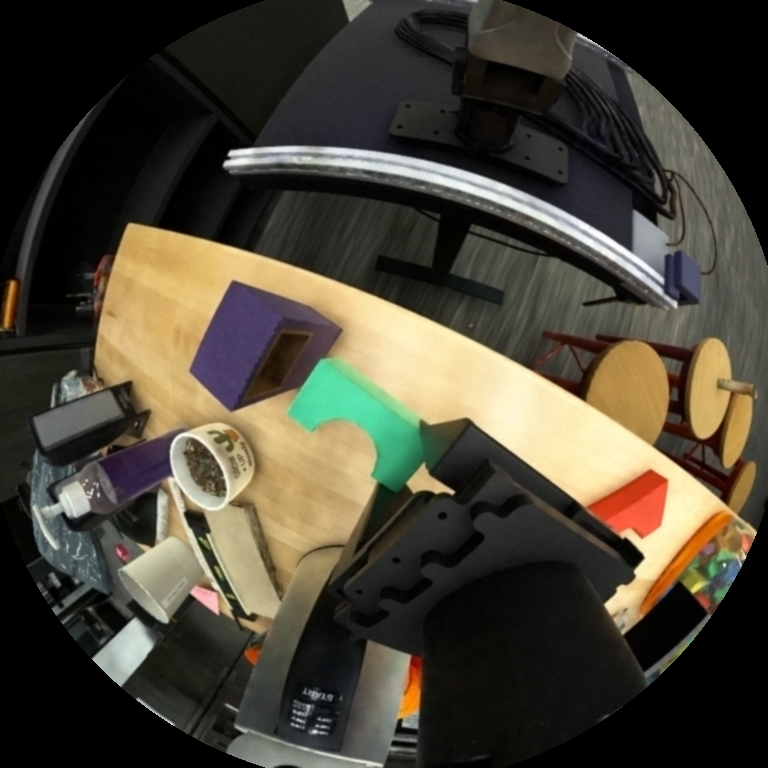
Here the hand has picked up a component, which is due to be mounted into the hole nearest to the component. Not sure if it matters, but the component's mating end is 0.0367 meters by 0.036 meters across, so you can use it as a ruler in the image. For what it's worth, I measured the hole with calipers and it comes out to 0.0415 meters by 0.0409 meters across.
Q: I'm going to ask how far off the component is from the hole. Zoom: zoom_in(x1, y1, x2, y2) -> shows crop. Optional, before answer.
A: zoom_in(190, 270, 480, 560)
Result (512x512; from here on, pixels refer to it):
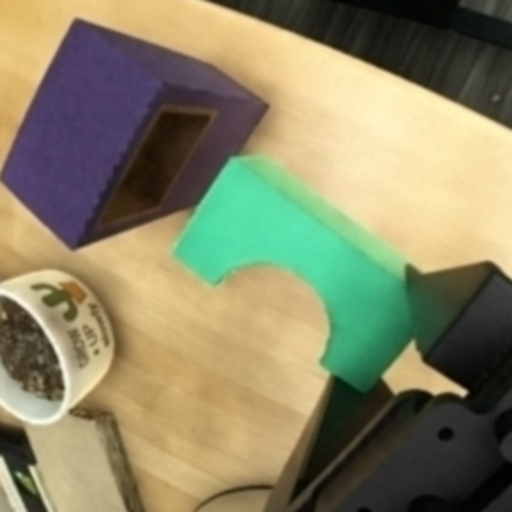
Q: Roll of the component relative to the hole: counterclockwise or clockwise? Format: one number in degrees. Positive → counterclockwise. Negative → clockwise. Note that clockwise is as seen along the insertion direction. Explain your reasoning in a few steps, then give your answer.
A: Across its leading end, its midline runs from (191, 242) to (249, 154)
Matched to the hole, that would run from (192, 242) to (248, 154)
So it's rolled about 1° clockwise
Answer: -1
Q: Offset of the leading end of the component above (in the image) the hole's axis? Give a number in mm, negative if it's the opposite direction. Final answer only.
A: +3.4
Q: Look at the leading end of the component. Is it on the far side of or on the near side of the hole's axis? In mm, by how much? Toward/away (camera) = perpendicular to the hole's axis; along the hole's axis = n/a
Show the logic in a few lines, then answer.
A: Leading end at (219, 199), hole at (159, 165)
Gap along the axis ≈ 23.2 mm
Pushed straight in, it lands at (167, 160)
Its miss has a component of 3.3 px to the far side
Scale that way ≈ 1.01 px/mm
Offset = 3.3 / 1.01 = 3.3 mm
Answer: 3.3 mm to the far side
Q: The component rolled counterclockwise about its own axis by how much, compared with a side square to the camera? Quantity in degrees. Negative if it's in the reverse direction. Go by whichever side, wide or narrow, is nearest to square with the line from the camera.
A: +17
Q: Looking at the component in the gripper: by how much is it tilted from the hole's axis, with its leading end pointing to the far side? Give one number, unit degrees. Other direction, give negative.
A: 0
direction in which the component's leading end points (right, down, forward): [-0.81, -0.59, 0.02]
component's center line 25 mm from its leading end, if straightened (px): (279, 244)
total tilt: 0 deg
